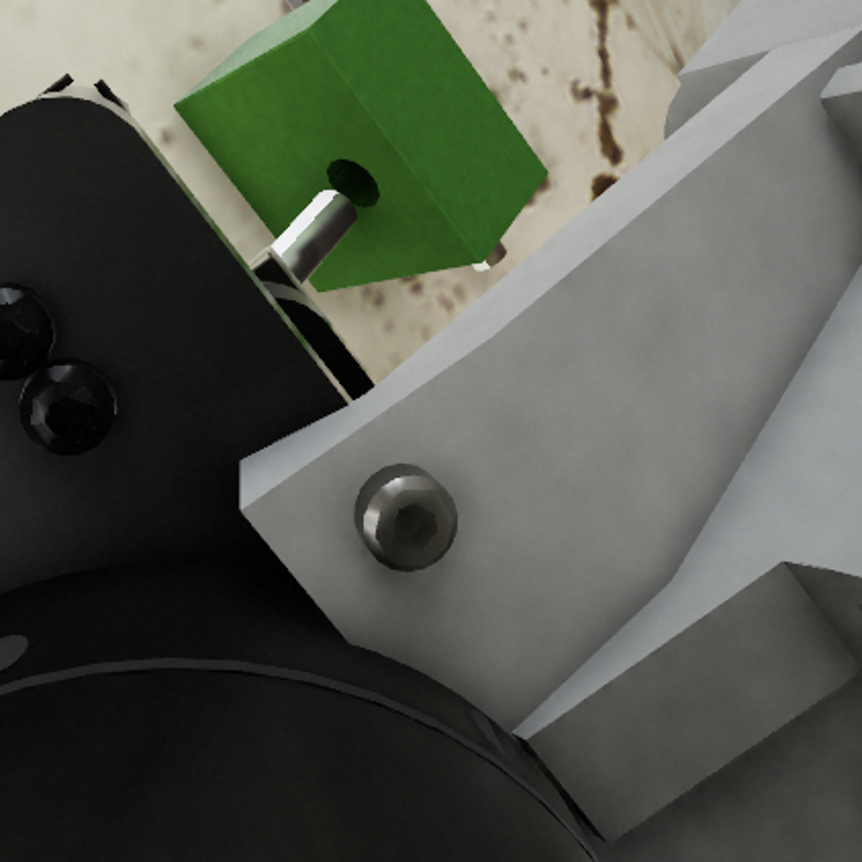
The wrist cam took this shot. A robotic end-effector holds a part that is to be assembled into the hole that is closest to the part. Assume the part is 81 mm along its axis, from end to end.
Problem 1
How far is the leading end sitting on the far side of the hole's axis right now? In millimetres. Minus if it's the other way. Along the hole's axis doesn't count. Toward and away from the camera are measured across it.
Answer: 7.7

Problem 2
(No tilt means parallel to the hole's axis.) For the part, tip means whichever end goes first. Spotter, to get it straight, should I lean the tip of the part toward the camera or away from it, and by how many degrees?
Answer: Toward the camera, 4°

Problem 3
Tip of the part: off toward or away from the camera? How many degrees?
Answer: Away, 4°
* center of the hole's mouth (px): (352, 183)
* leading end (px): (337, 208)
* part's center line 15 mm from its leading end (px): (296, 254)
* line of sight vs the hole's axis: 53 degrees
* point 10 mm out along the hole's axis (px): (324, 215)
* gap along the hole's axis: 1.5 mm
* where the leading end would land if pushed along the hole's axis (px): (341, 204)
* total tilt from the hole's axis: 4 degrees
